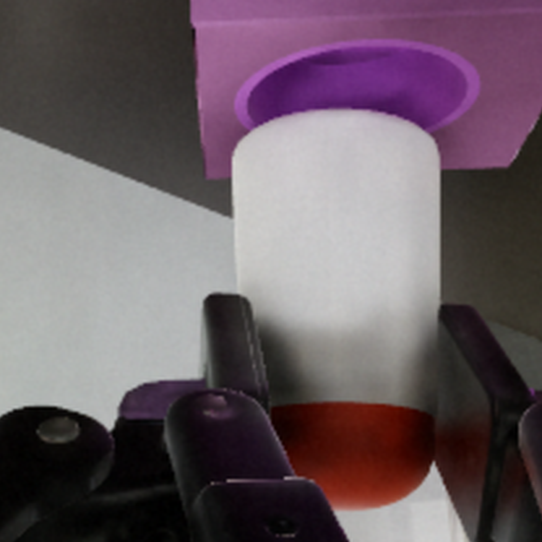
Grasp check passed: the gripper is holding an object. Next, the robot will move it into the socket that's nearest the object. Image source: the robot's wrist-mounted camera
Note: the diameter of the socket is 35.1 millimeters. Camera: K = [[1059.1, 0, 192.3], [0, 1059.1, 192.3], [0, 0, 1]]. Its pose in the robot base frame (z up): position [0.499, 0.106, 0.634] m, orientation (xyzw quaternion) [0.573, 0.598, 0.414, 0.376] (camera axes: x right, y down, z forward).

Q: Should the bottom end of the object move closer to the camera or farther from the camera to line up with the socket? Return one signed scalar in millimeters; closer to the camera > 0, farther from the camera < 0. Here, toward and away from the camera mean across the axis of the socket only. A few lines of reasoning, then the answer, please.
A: Leading end at (334, 149), socket at (355, 100)
Gap along the axis ≈ 3.5 mm
Pushed straight in, it lands at (332, 130)
Its miss has a component of 27.2 px farther from the camera
Scale that way ≈ 2.61 px/mm
Offset = 27.2 / 2.61 = 10.4 mm
Answer: 10.4
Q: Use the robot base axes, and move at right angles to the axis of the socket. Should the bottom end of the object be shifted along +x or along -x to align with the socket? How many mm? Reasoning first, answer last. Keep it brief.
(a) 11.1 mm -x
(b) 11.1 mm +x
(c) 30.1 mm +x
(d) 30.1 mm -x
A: Move right ≈ 4.2 mm, along [-0.23, 0.97, 0.00]
Move farther from the camera ≈ -10.4 mm, along [0.97, 0.23, 0.00]
x: 4.2 × -0.23 + -10.4 × 0.97 = -11.1 mm
Answer: a
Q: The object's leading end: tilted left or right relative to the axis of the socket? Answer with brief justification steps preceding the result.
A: Leading end at (334, 149)
50 mm back along its center line: (340, 450)
If it were straight, that would be at (358, 450)
The difference has a component of 17.6 px left
At about 6.66 px/mm, that's 17.6 / 6.66 = 2.6 mm
Its back end leans asin(2.6 / 50) = 3° that way, so its leading end points right
Answer: Right
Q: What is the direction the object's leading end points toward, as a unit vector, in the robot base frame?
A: [0.00, 0.05, -1.00]
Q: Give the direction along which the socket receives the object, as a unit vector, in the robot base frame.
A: [0.00, 0.00, -1.00]
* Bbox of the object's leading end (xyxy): [233, 103, 435, 187]
